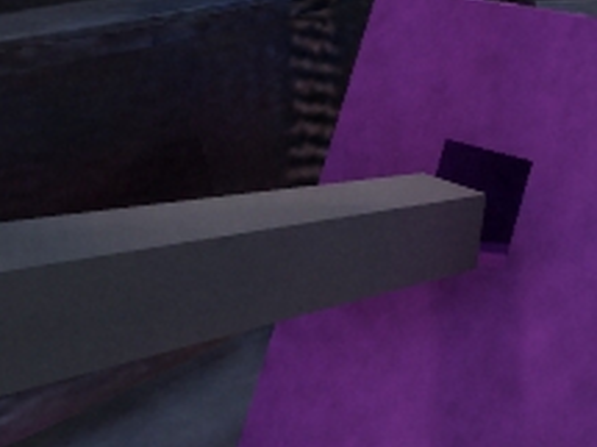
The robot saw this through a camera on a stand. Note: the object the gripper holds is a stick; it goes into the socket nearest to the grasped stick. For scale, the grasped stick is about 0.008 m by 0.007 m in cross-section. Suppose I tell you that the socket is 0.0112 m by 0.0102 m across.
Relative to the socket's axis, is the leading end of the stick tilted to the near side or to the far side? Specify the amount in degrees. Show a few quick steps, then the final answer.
If it were straight, the stick would be seen about 47° from end-on
It's seen about 50° from end-on
Its tail end leans 50 - 47 = 3° to the far side, so its leading end points to the near side
=> Near side, 3°
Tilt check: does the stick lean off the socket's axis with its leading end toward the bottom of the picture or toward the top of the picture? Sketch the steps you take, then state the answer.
Leading end at x=449, y=220
20 mm back along its center line: x=199, y=267
If it were straight, that would be at x=212, y=205
The difference has a component of 63.6 px toward the bottom of the picture
At about 15.21 px/mm, that's 63.6 / 15.21 = 4.2 mm
Its tail end leans asin(4.2 / 20) = 12° that way, so its leading end points toward the top of the picture
=> Up
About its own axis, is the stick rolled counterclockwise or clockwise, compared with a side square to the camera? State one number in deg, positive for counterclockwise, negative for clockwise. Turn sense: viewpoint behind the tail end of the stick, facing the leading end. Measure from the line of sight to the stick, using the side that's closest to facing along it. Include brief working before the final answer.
Across its leading end, its midline runs from x=444, y=256 to x=454, y=183
Square to the camera, that would run from x=455, y=257 to x=443, y=182
So it's rolled about 23° clockwise
=> -23
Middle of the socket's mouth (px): x=473, y=201
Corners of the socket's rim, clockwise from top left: x=446, y=138, x=532, y=161, x=502, y=269, x=416, y=240
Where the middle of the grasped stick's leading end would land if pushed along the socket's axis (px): x=470, y=221
